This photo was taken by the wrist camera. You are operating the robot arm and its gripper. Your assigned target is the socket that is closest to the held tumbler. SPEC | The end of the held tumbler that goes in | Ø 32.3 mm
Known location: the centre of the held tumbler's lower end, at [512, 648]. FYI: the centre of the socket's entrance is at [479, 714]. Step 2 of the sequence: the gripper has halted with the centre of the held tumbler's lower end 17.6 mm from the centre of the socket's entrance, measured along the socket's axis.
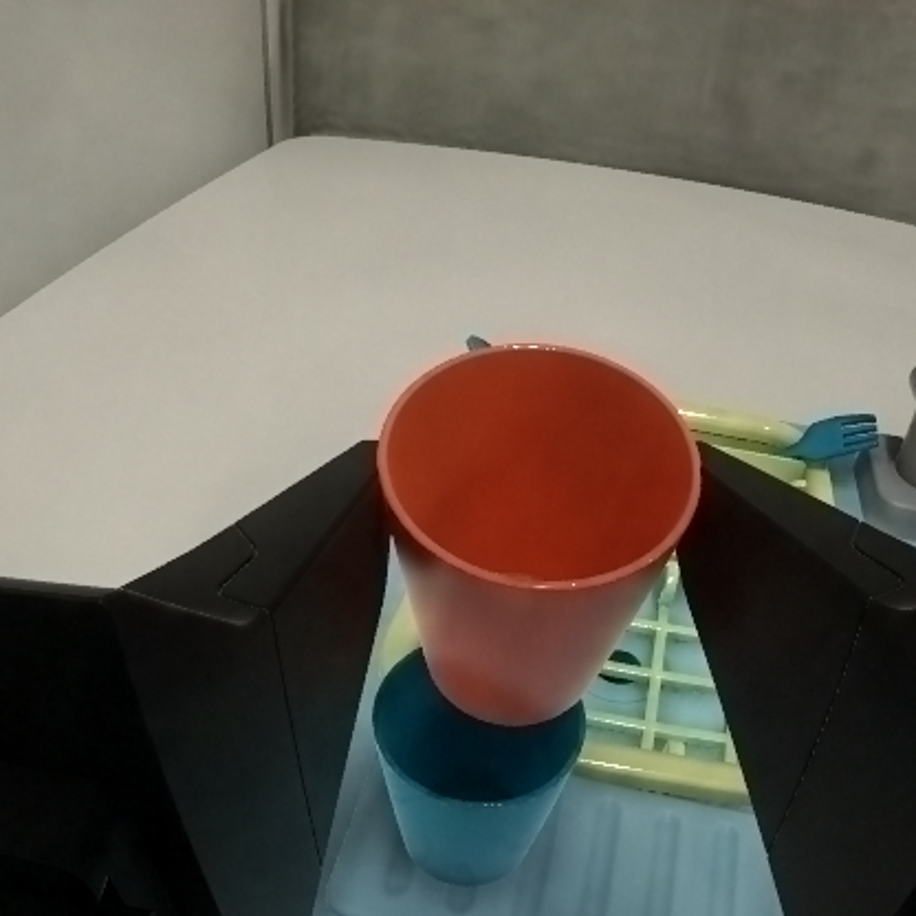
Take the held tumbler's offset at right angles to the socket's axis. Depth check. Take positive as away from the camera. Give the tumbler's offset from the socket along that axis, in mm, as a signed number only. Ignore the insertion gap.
+3.2
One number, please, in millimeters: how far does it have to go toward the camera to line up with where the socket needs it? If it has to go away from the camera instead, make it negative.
+3.2 mm
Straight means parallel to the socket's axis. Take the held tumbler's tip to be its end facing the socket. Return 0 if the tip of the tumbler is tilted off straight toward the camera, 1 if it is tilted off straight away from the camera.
1
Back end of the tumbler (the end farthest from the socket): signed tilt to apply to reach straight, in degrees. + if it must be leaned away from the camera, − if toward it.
11°
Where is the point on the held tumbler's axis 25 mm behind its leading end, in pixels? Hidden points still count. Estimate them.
[524, 572]
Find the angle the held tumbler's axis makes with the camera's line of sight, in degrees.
28°
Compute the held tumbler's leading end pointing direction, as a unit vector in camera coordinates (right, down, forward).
[-0.03, 0.72, 0.69]
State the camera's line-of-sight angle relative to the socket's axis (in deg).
34°
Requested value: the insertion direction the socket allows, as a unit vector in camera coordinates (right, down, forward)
[-0.04, 0.84, 0.54]
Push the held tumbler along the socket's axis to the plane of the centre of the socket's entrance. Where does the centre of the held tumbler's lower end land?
[504, 703]
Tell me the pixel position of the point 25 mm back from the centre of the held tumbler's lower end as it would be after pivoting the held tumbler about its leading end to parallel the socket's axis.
[525, 548]
